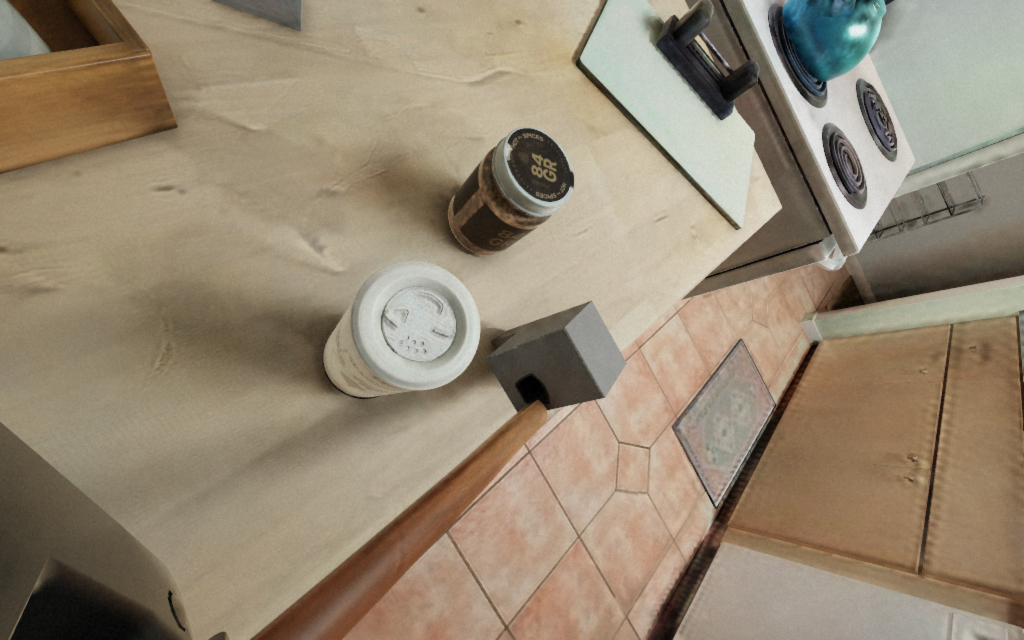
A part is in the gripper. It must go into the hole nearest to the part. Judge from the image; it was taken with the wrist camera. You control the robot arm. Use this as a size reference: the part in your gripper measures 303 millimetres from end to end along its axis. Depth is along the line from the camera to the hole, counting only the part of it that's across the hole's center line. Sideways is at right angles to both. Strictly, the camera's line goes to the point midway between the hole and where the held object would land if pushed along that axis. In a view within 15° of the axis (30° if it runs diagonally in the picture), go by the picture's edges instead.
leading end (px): (536, 410)
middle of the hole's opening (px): (532, 390)
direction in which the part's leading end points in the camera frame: [0.49, -0.21, 0.84]
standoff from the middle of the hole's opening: 2.9 mm
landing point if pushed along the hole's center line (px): (539, 408)
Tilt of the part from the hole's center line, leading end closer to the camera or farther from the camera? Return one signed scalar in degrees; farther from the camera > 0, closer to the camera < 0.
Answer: 12
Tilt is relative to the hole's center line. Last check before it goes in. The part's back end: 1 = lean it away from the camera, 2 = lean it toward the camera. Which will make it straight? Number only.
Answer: 1
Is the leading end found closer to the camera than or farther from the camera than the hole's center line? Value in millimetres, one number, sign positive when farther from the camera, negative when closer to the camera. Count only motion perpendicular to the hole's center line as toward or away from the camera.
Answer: 6.8
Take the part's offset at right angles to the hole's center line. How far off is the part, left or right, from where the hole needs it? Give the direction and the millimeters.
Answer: 9.3 mm right
